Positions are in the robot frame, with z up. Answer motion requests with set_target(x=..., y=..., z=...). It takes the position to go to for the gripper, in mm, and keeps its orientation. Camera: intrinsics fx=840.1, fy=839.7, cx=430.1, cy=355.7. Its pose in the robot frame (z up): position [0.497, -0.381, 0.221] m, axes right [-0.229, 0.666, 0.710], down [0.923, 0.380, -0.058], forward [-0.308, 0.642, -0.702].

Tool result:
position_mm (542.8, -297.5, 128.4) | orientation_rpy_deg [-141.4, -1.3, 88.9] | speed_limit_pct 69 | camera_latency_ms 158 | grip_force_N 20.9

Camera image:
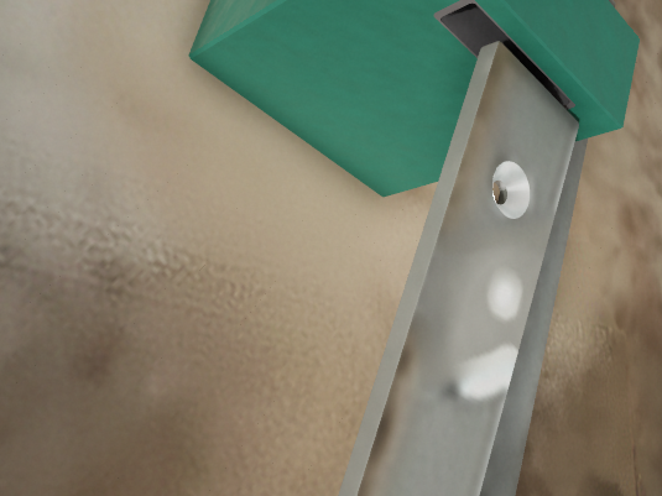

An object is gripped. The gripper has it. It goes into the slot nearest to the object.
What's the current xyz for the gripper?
(542.8, -297.5, 128.4)

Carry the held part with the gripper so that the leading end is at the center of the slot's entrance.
set_target(x=541.0, y=-302.7, z=126.5)
